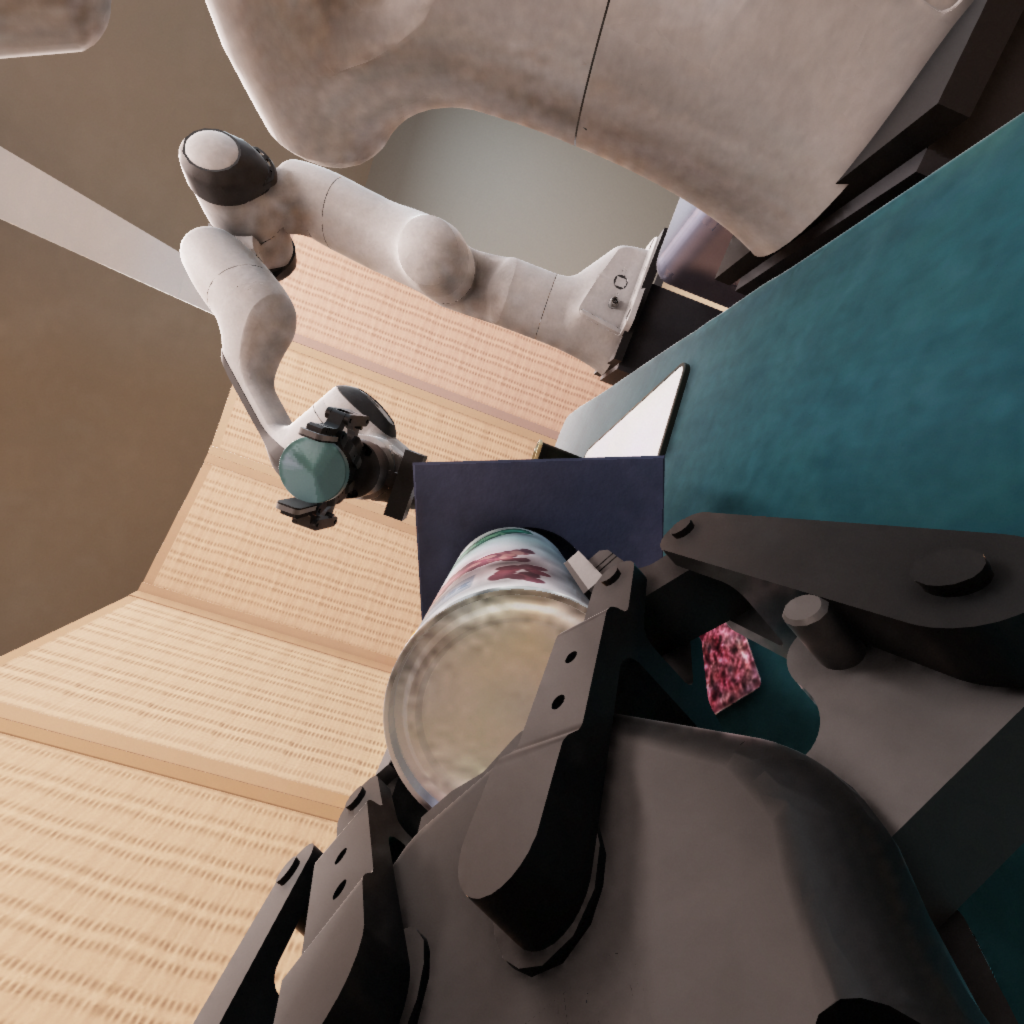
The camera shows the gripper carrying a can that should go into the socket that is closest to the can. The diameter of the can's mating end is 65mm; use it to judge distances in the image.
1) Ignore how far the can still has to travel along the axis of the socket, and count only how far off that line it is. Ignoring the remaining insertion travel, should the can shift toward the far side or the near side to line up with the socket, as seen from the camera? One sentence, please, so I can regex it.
It should shift toward the far side.
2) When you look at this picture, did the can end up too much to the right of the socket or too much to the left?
left
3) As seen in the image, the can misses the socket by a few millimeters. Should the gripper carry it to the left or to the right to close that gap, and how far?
To the right, 8.3 mm
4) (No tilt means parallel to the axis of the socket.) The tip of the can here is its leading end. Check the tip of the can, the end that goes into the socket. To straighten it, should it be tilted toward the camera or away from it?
Toward the camera
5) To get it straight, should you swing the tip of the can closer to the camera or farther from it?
closer
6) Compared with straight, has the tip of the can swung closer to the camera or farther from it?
farther
